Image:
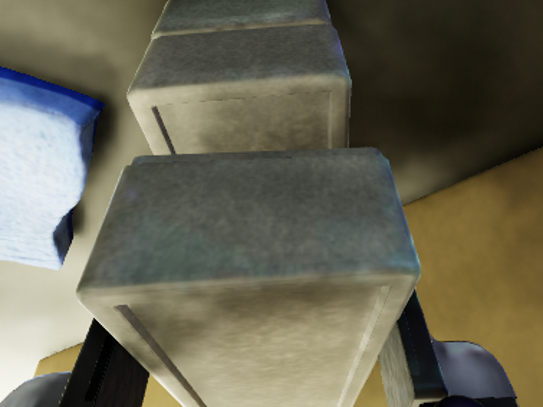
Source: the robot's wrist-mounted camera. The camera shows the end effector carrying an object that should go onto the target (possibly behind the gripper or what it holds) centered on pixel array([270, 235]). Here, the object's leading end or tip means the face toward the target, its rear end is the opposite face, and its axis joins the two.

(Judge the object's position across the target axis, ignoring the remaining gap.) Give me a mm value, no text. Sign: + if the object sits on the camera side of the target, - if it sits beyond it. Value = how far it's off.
-3.8

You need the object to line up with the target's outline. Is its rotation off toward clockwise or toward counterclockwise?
It's off toward clockwise.

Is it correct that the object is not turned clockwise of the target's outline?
No
